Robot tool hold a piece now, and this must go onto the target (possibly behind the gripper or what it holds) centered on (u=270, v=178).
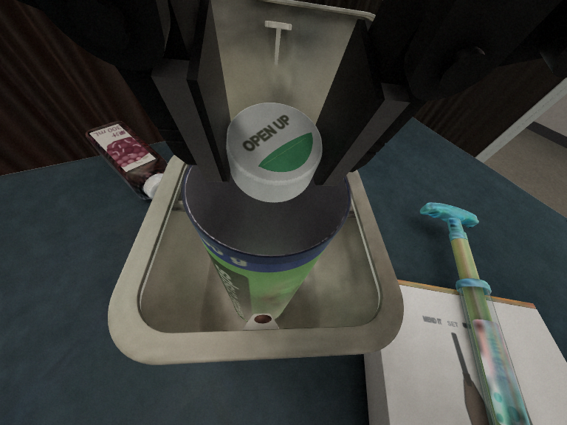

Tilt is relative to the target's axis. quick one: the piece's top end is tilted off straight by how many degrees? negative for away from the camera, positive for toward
+16°

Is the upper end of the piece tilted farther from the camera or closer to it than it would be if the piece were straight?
closer

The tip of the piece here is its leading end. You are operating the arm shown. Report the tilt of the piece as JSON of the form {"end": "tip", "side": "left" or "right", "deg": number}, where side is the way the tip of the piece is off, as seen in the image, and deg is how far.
{"end": "tip", "side": "left", "deg": 2}

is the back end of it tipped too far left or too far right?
right
